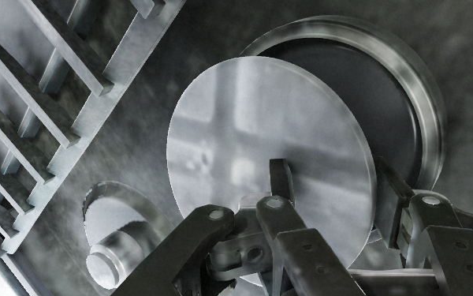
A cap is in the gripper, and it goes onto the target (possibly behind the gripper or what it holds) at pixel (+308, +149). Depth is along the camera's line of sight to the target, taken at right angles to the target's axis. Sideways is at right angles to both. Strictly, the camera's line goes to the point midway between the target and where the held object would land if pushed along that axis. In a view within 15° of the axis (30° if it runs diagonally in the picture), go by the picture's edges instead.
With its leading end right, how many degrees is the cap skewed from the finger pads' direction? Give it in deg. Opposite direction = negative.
35.0
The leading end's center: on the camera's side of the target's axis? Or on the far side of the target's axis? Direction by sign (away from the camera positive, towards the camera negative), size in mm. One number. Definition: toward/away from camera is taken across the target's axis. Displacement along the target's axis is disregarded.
11
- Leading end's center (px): (258, 180)
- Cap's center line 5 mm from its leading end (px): (252, 183)
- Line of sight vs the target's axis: 30.4 deg
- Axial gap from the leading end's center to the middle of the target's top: 35 mm
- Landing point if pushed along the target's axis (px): (289, 154)
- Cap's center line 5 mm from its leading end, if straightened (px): (253, 184)
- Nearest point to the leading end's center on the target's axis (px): (278, 174)
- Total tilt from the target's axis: 6.4 deg
